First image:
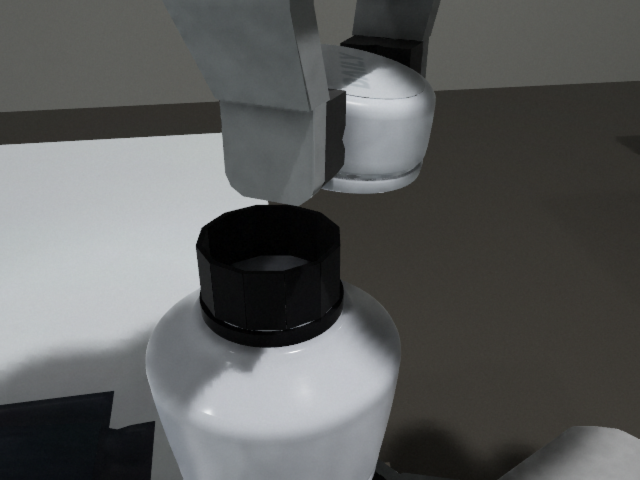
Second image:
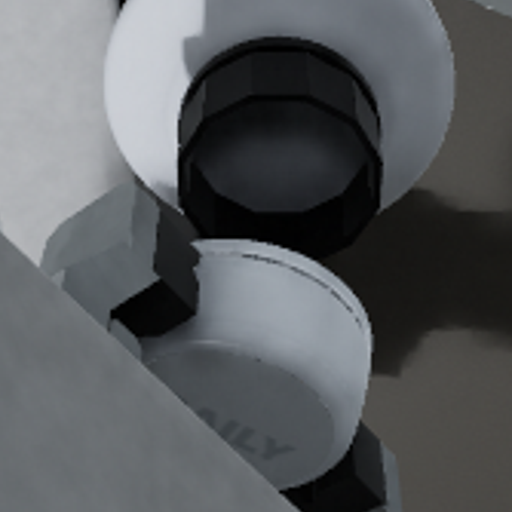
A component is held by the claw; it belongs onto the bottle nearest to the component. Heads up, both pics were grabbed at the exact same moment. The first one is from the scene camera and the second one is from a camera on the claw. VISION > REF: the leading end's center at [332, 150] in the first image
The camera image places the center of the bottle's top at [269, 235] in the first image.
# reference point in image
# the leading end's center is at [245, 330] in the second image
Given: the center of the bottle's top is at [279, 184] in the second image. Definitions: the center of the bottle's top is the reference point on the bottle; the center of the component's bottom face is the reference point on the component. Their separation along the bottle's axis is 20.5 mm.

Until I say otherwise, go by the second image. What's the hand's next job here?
Swing the component's back end 8 degrees to the right and 8 degrees toward the viewer, pivoting on its leading end. Shift the component 5.2 mm to the right and 14.2 mm toward the viewer. Then guide it straight on.
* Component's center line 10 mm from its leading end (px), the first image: [341, 108]
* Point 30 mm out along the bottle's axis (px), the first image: [263, 113]
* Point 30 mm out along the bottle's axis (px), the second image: [280, 297]
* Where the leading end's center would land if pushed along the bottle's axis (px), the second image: [247, 254]
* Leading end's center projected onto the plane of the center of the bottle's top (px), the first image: [332, 230]
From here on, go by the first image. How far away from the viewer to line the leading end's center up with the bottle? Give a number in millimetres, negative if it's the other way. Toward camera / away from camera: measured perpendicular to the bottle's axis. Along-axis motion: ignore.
-1.8
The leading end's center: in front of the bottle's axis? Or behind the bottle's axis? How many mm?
1.8 mm behind
